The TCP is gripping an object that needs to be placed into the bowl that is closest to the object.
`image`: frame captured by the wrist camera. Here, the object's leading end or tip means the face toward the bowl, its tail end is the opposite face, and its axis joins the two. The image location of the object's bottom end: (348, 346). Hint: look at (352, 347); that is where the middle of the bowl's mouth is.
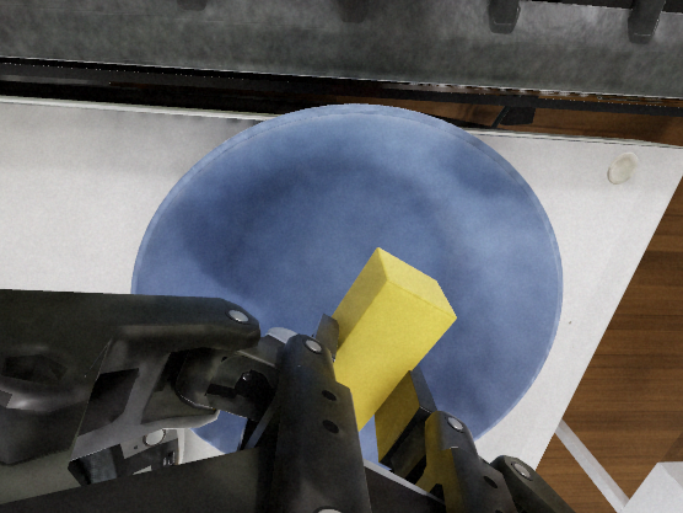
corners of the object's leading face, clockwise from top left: (377, 245), (437, 280), (327, 421), (275, 401)
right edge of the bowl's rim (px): (553, 316)
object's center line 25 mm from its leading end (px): (352, 388)
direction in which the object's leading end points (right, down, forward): [-0.05, -0.57, 0.82]
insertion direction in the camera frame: [-0.07, -0.55, 0.83]
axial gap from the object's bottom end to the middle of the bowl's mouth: 4 mm
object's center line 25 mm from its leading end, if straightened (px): (354, 387)
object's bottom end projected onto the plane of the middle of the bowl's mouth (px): (347, 341)

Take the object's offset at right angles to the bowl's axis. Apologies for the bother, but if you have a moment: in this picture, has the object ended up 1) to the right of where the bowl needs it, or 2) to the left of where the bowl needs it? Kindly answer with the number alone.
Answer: 2

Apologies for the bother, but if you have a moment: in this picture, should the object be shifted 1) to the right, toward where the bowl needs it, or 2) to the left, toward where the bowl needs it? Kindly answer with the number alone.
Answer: 1

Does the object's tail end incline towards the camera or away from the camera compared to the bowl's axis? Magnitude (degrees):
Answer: away, 1°

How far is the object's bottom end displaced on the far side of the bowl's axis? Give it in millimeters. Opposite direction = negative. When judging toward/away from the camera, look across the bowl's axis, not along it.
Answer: -3

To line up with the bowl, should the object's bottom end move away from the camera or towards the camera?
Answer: away
